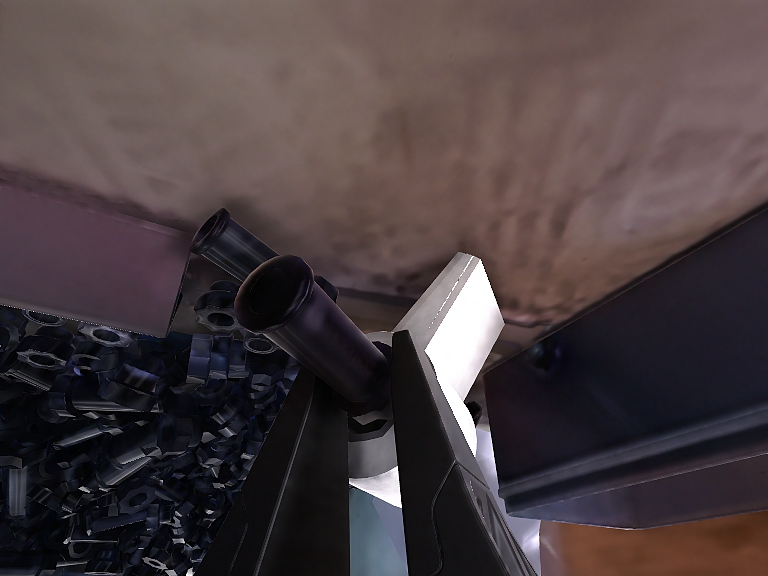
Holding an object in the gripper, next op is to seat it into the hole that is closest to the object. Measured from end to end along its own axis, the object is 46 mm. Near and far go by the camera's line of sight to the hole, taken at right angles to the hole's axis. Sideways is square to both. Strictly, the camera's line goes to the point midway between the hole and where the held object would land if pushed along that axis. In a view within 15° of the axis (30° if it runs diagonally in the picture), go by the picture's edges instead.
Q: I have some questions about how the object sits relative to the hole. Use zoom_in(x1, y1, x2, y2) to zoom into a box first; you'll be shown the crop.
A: zoom_in(230, 210, 540, 520)
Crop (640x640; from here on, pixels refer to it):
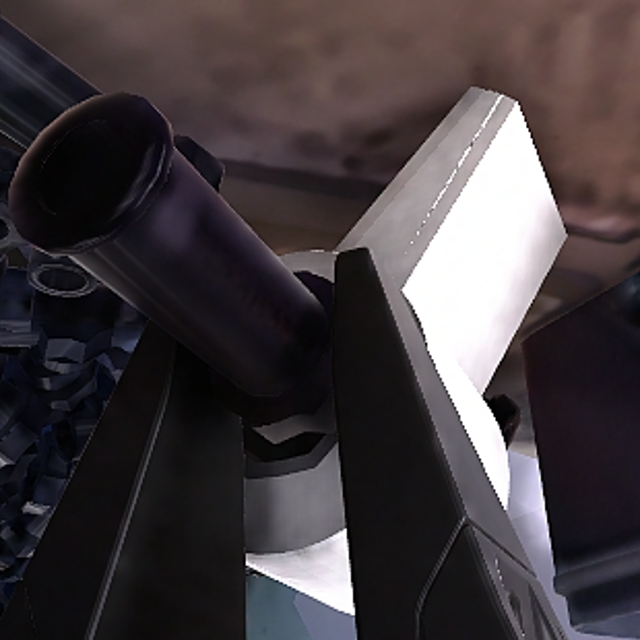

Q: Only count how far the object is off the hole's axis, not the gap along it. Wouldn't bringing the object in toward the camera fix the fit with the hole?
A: No

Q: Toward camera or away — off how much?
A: 9 mm toward the camera.

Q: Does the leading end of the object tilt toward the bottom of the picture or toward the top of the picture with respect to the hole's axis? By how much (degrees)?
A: up, 1 degree

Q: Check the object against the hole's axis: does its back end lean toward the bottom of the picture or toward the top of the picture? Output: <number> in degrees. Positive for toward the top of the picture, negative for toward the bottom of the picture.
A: -1

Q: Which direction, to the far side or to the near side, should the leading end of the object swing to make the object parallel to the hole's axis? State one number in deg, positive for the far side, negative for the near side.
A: 0

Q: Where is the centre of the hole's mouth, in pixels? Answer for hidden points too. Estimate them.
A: [280, 388]

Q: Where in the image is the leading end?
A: [305, 367]

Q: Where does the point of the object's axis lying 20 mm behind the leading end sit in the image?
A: [227, 296]

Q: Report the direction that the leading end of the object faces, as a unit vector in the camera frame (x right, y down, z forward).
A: [0.40, 0.55, 0.73]

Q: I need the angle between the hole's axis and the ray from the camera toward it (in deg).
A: 34 degrees

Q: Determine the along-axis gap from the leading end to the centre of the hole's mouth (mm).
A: 13 mm

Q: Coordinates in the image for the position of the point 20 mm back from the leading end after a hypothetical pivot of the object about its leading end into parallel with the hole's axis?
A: [229, 294]

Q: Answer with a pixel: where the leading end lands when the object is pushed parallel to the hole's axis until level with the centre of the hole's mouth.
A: [344, 405]
